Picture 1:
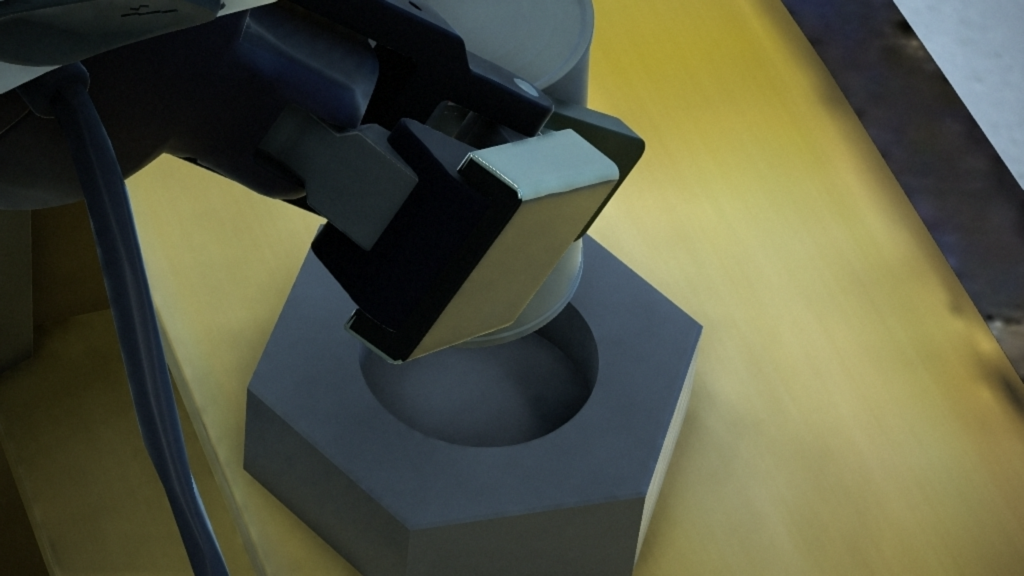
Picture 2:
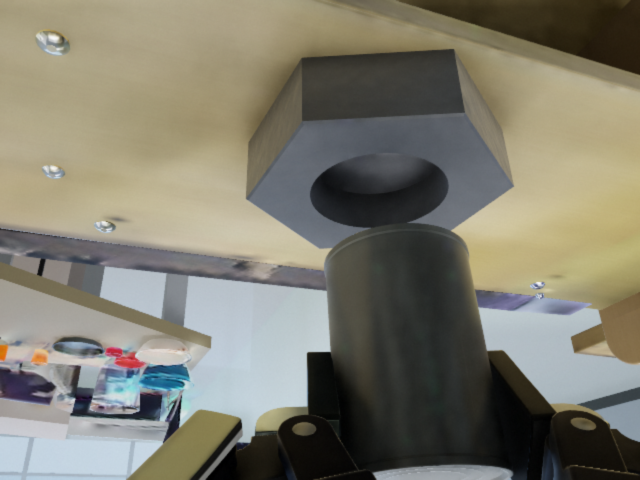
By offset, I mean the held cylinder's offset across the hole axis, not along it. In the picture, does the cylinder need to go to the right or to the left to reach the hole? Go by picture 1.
It needs to go to the right.

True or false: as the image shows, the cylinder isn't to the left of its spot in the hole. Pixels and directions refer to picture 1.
False

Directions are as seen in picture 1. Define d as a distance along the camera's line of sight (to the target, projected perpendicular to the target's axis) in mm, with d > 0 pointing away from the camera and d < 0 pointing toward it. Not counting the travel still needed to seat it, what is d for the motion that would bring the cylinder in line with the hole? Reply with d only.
0.6

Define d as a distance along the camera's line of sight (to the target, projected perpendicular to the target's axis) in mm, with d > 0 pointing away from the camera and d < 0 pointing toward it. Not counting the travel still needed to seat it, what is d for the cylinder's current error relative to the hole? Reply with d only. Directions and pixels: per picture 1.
-0.6

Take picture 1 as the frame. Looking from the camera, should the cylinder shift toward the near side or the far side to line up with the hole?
Far side

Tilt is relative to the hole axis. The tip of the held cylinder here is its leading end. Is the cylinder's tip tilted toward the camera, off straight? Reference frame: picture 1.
No.

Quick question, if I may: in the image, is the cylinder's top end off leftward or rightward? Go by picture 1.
It is off 3.7° leftward.

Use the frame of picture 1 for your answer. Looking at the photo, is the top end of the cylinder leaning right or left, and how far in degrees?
Left, 3.7°
